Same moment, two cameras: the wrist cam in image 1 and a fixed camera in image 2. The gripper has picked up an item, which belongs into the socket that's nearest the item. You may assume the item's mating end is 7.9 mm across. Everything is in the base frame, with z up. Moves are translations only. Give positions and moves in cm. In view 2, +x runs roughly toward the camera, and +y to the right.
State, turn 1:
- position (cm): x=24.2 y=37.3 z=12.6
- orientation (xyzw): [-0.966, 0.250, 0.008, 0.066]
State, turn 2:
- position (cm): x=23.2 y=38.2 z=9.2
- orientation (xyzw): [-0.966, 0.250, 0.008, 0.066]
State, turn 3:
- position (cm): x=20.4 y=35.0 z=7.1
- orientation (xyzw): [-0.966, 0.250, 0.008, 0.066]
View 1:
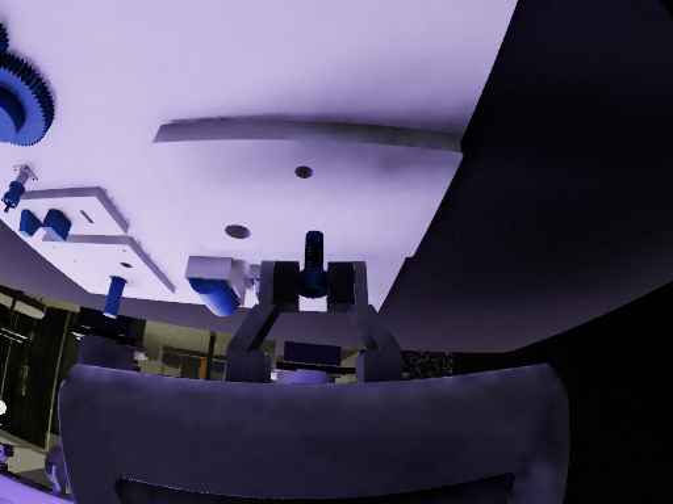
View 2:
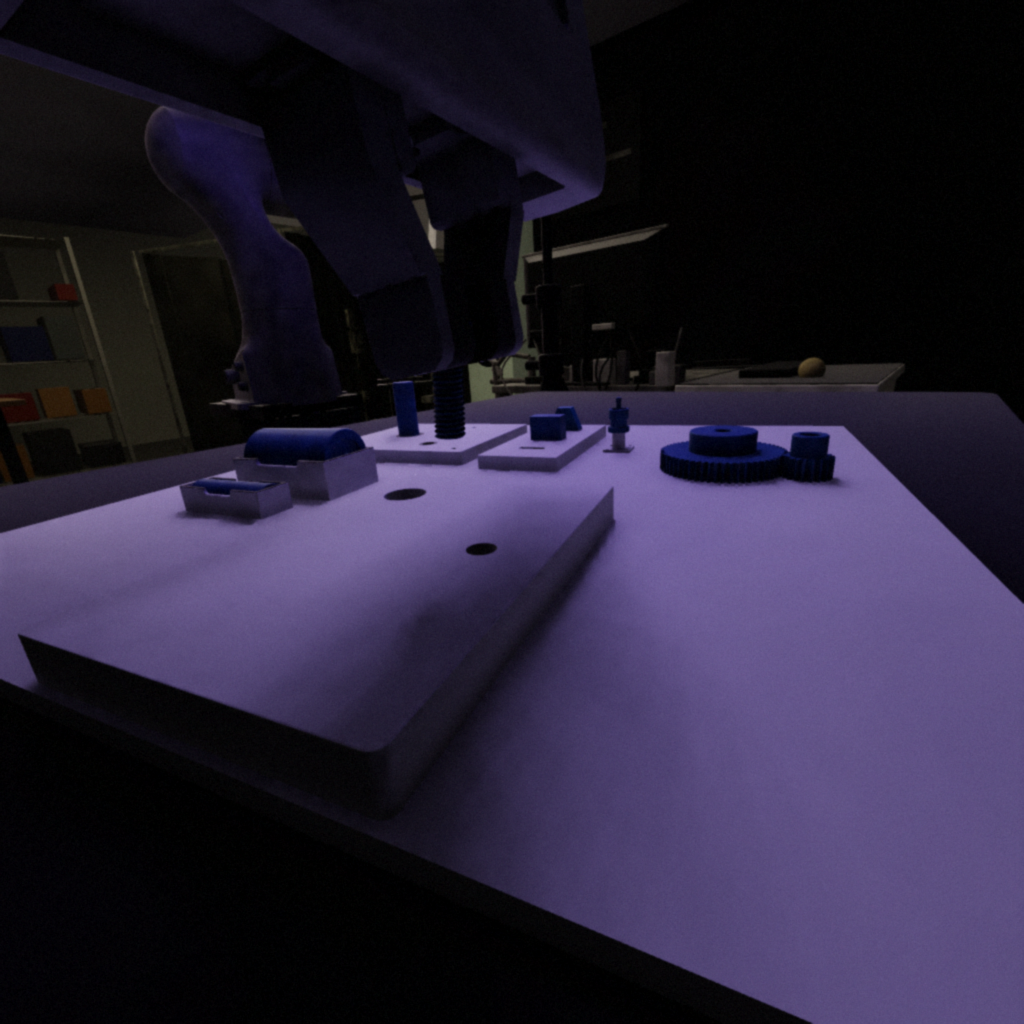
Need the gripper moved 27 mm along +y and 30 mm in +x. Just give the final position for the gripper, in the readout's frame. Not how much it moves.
x=23.4 y=37.7 z=7.1

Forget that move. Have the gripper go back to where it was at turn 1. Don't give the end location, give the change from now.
x=3.8 y=2.3 z=5.5
